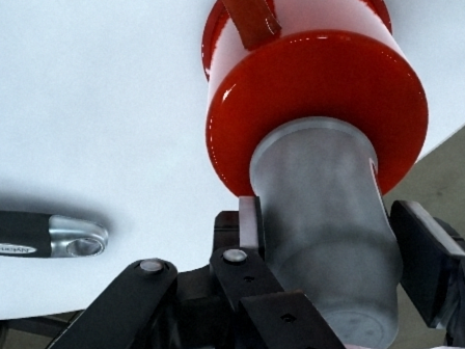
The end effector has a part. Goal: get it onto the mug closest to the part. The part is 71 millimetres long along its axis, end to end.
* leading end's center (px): (312, 167)
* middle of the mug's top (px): (314, 141)
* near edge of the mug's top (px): (295, 40)
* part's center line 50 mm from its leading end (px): (331, 273)
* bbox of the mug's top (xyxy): [207, 37, 426, 221]
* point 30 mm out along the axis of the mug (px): (325, 194)
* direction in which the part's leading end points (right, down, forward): [0.03, -0.58, 0.81]
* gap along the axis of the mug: 1.4 mm
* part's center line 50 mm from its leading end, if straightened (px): (331, 271)
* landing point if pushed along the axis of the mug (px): (311, 165)
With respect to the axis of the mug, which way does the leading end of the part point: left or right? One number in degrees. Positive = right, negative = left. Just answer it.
0
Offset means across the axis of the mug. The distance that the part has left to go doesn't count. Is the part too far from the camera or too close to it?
Too far from the camera, by 10.4 mm.
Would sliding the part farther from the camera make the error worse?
Yes
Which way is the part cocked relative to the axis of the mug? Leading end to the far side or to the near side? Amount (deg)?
near side, 1°
